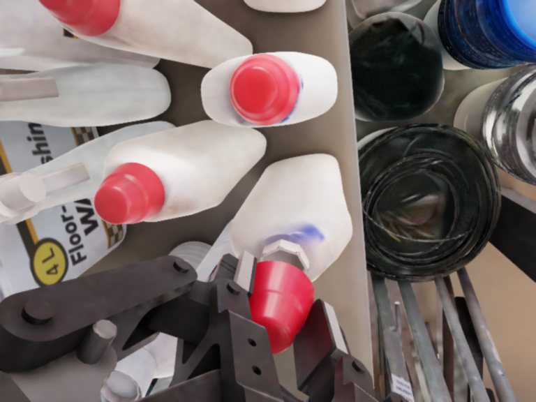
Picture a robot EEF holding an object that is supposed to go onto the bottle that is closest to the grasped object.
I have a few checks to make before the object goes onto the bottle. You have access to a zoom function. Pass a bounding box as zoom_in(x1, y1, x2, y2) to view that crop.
zoom_in(200, 190, 350, 340)
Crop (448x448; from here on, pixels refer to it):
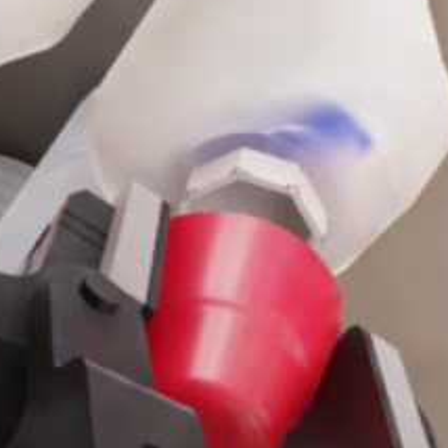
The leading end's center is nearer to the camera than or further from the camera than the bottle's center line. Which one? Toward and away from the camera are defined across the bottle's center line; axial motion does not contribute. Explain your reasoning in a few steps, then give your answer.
Leading end at (227, 300), bottle at (245, 244)
Gap along the axis ≈ 33.3 mm
Pushed straight on, it lands at (247, 206)
Its miss has a component of 37.4 px nearer to the camera
Scale that way ≈ 4.97 px/mm
Offset = 37.4 / 4.97 = 7.5 mm
Final answer: Nearer
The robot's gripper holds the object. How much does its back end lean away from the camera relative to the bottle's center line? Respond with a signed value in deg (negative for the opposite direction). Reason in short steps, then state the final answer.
If it were straight, the object would be seen about 31° from end-on
It's seen about 42° from end-on
Its back end leans 42 - 31 = 11° further from the camera, so its leading end points nearer to the camera
Final answer: +11
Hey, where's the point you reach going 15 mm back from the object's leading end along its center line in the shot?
(212, 372)
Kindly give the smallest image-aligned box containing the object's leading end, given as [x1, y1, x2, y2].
[115, 207, 342, 386]
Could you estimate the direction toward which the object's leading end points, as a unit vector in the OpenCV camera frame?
[0.16, -0.46, 0.87]
